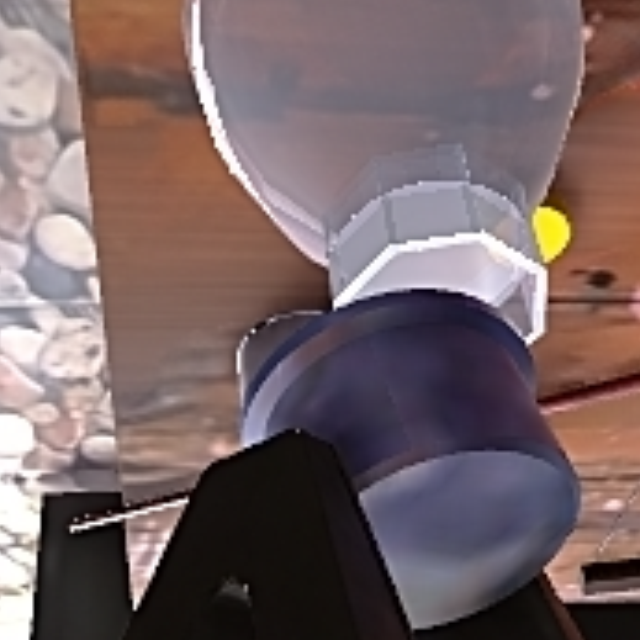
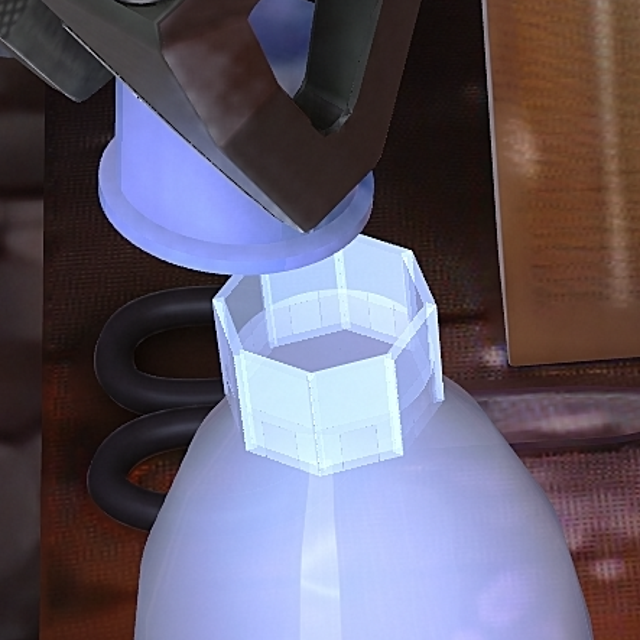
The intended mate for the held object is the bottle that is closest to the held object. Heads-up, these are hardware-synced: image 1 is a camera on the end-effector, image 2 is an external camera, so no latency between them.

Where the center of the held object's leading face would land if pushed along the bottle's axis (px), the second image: (249, 293)
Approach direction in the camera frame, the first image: [-0.10, -0.80, 0.60]
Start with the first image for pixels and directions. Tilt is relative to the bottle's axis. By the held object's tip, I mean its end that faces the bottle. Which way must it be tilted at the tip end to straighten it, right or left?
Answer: right
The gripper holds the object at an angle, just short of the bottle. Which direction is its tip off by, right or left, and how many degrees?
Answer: Left, 9 degrees
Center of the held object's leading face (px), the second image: (235, 190)
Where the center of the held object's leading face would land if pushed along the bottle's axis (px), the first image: (370, 300)
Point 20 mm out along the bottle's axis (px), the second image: (310, 179)
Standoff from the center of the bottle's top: 17 mm
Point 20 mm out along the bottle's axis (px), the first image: (467, 444)
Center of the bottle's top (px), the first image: (441, 317)
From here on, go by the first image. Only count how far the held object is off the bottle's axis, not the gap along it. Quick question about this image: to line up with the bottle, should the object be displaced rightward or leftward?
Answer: It should be displaced rightward.
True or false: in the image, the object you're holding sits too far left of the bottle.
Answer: True
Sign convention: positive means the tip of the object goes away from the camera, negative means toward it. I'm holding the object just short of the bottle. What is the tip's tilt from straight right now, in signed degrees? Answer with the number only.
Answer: 2
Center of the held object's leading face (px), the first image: (387, 407)
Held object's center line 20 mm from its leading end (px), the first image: (441, 548)
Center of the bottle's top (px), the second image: (324, 302)
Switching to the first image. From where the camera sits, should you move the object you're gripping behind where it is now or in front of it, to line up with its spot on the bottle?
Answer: Behind
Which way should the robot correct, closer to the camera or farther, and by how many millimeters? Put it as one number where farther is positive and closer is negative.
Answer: +5 mm
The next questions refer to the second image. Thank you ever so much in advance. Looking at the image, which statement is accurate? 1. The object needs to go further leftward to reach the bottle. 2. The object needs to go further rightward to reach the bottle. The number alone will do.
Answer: 2
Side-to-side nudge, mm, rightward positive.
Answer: 9 mm
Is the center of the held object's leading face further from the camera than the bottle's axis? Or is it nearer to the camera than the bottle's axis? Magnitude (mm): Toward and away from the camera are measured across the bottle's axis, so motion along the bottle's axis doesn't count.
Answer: Further, 3 mm
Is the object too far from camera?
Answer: Yes
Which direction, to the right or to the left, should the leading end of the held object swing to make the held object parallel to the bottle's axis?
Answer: Right
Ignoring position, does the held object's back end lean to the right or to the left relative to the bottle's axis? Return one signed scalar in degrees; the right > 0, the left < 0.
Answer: 9
